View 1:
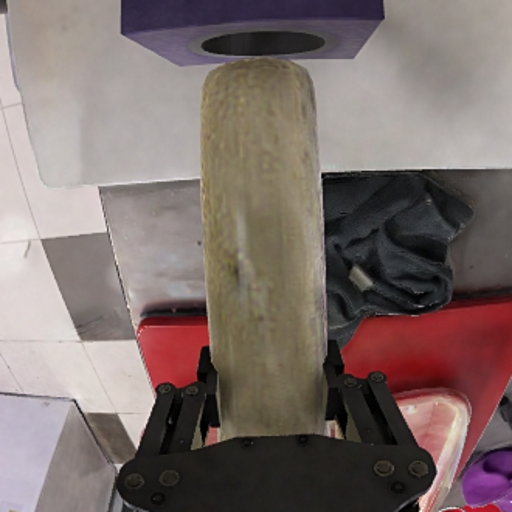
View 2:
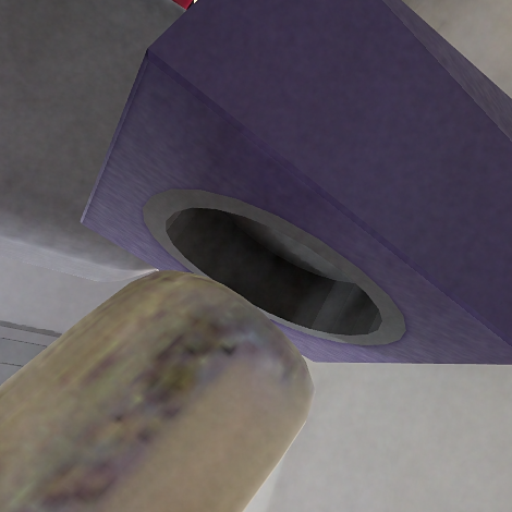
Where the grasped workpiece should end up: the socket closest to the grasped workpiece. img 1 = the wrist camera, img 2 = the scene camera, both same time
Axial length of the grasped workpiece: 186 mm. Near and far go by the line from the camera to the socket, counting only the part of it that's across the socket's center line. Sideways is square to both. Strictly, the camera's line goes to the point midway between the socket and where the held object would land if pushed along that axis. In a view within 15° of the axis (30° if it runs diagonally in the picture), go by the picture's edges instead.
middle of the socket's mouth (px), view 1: [263, 45]
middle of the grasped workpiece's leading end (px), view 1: [257, 70]
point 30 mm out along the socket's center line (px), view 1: [265, 117]
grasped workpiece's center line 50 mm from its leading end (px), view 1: [262, 193]
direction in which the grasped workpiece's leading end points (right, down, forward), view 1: [-0.04, -1.00, 0.00]
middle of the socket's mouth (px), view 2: [272, 281]
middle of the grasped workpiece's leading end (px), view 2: [243, 326]
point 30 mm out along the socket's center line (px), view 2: [188, 420]
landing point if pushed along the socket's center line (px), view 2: [269, 283]
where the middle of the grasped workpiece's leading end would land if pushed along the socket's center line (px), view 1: [256, 45]
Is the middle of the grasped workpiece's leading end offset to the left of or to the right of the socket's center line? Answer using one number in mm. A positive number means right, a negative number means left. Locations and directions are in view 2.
-0.3
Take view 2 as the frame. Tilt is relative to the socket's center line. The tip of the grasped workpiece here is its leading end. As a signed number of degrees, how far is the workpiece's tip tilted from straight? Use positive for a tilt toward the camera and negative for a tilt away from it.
-4.6°
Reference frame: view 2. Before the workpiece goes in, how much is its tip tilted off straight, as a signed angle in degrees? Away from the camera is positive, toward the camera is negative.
+4.6°
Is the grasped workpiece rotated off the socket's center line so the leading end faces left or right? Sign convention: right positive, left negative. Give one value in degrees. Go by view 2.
11.6
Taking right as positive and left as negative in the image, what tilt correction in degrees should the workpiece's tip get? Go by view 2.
-11.6°
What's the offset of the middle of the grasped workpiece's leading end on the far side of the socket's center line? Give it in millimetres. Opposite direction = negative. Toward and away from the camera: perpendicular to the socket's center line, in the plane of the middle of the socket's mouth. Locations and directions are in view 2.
2.6
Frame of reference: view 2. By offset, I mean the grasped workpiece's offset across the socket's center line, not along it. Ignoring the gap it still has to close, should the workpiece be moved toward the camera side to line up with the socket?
Yes
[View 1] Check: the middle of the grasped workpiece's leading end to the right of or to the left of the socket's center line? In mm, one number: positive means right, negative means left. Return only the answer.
-2.5
